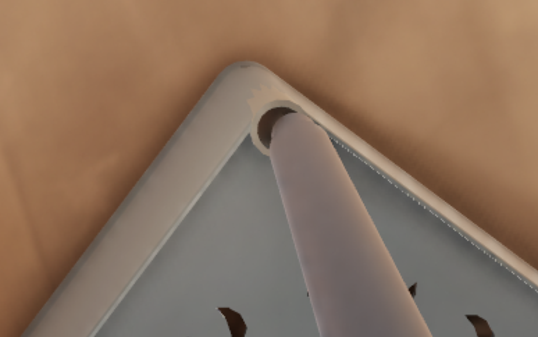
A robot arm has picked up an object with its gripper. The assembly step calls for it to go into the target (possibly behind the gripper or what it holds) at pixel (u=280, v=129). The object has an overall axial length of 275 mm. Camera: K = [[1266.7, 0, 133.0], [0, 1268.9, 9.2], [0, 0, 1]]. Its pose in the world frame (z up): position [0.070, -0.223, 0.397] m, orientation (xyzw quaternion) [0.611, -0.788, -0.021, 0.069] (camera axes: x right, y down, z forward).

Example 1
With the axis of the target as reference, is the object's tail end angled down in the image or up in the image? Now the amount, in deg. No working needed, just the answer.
0 degrees

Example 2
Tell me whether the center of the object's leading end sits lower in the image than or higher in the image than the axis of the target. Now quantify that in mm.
0 mm

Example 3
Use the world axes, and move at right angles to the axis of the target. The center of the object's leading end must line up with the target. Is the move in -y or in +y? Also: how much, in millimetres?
+y, 2 mm

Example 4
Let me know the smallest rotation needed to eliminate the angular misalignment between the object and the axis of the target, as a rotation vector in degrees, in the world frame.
[7, -2, 0]

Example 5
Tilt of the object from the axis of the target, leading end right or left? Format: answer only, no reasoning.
right

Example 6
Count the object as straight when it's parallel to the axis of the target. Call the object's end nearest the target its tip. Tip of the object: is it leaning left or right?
Right.

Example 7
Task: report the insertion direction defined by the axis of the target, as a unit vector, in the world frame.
[0.00, 0.00, -1.00]

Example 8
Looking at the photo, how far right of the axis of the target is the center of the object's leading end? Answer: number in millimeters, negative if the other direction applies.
+3

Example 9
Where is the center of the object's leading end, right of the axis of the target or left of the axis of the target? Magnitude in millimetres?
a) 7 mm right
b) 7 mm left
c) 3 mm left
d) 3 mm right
d

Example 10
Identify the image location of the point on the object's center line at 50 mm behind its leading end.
(312,181)

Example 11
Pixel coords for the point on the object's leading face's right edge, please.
(318,135)

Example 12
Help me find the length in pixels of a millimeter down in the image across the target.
3.6

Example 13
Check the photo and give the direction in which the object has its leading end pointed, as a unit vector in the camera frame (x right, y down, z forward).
[0.04, -0.11, 0.99]

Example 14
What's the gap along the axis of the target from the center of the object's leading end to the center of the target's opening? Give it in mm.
6 mm

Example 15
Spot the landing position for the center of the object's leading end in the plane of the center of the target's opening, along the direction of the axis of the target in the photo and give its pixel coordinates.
(289,130)

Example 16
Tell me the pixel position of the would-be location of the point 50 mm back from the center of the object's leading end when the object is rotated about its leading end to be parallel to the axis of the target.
(339,182)
